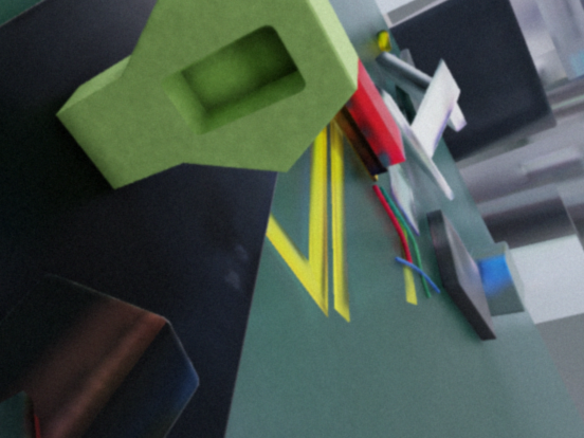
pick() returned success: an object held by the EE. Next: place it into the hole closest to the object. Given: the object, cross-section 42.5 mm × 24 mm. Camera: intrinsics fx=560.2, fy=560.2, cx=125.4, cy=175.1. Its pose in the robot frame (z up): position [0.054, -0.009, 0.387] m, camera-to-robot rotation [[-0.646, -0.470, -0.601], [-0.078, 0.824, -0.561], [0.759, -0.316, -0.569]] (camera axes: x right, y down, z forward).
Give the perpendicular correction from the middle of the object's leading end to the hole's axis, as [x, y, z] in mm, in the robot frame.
[10.2, -4.2, 18.4]
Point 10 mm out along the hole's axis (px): (224, 98)
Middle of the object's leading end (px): (121, 321)
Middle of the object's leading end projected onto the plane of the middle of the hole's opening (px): (201, 129)
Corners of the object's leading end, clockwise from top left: (47, 268), (171, 315), (205, 380), (84, 325)
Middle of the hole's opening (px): (230, 84)
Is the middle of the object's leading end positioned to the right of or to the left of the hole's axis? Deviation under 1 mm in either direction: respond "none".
Left
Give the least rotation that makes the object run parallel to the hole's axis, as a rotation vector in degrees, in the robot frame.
[20, -8, 2]
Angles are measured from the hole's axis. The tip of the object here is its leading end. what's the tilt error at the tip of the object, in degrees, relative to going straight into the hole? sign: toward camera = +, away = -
+15.3°
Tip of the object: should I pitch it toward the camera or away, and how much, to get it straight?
Away, 15.3°
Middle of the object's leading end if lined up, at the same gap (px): (156, 273)
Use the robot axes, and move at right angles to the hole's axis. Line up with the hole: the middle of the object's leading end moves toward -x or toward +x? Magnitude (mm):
10.2 mm +x
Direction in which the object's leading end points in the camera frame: [0.60, -0.63, 0.50]
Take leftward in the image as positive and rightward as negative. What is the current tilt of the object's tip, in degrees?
-15.2°
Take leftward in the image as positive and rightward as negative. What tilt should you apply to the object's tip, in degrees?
15.2°
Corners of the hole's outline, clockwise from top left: (157, 81), (270, 21), (309, 88), (196, 137)
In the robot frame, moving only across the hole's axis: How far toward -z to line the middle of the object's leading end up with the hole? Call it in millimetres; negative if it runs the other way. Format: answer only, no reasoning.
-18.4
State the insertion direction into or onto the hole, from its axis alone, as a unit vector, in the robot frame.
[-0.38, -0.92, 0.00]
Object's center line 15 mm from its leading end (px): (82, 370)
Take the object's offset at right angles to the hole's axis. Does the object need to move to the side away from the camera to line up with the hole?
No
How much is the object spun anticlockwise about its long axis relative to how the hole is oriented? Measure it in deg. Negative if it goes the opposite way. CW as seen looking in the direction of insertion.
-15.7
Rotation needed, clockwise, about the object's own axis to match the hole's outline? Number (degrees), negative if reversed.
-15.7
